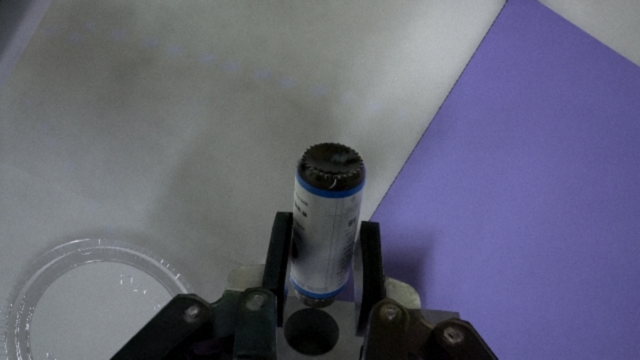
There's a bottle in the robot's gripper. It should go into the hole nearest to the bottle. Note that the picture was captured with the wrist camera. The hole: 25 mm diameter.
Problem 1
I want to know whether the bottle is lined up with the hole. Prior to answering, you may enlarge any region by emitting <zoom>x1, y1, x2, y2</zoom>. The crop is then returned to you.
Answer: <zoom>140, 10, 490, 360</zoom>
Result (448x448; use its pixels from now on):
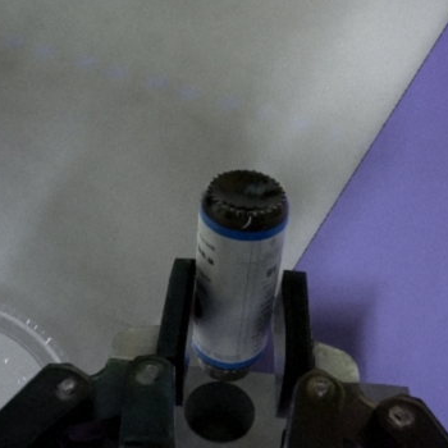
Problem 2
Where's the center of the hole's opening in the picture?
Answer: (219, 410)
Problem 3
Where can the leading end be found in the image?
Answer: (226, 359)
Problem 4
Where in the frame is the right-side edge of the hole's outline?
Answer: (255, 415)
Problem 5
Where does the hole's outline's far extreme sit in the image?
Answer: (223, 381)
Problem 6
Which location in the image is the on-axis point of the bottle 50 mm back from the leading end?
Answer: (239, 247)
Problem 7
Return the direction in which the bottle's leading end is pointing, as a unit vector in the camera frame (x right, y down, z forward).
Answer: [-0.08, 0.78, 0.63]
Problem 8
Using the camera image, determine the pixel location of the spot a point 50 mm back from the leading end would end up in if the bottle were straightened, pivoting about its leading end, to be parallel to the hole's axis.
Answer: (241, 244)
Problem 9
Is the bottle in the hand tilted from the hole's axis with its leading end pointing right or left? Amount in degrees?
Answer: 0°
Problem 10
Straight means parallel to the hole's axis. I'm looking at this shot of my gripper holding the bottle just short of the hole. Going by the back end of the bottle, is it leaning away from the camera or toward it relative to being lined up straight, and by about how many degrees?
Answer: Toward the camera, 2°
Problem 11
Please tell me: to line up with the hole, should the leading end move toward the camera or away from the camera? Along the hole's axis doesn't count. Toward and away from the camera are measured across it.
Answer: Toward
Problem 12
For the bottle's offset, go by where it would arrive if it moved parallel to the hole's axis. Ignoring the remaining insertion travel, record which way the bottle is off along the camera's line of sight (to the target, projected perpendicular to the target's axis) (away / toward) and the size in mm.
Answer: Away, 4 mm
